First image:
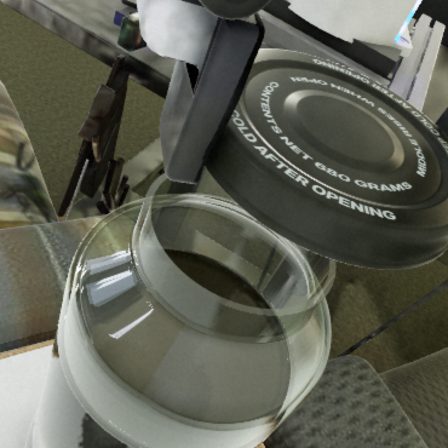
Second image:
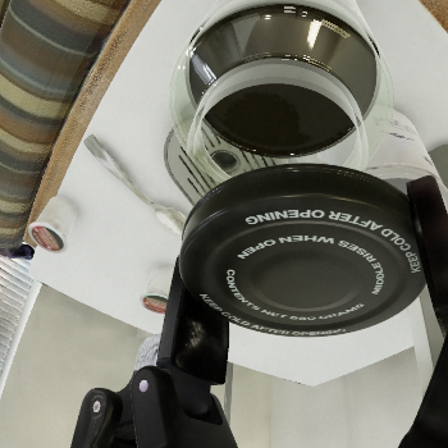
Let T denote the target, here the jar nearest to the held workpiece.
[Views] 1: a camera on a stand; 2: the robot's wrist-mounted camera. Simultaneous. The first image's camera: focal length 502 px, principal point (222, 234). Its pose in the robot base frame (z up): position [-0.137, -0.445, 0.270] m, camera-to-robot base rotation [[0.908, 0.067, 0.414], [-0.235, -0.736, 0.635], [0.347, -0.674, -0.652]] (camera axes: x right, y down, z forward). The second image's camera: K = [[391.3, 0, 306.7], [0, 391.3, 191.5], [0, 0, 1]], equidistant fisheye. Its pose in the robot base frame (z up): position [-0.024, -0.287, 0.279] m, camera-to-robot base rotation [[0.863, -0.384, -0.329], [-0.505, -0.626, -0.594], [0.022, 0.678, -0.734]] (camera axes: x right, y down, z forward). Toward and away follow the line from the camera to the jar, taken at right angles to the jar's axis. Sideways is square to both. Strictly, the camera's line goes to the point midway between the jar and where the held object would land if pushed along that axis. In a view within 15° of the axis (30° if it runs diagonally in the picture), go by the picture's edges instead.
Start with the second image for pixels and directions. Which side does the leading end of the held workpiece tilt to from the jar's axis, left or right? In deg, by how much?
Right, 1 deg

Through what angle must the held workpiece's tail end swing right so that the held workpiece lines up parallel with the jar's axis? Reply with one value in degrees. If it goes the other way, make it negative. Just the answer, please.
+1

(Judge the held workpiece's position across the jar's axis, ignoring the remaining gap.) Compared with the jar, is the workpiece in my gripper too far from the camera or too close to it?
It's too far from the camera.

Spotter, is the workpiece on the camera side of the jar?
No

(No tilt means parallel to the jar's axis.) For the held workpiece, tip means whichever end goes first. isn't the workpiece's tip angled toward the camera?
yes

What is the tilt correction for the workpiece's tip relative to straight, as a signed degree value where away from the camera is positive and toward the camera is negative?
+2°
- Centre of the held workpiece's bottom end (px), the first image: (326, 159)
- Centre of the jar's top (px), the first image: (244, 230)
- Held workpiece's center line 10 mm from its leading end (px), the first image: (346, 125)
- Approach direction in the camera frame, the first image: [-0.35, 0.67, 0.65]
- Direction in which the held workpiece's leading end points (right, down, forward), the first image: [-0.32, 0.66, 0.68]
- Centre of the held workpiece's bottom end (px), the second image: (305, 256)
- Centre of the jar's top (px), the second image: (277, 159)
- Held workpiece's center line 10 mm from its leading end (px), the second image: (305, 287)
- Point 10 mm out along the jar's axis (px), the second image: (276, 179)
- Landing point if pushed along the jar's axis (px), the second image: (303, 173)
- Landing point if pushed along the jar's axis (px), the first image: (266, 255)
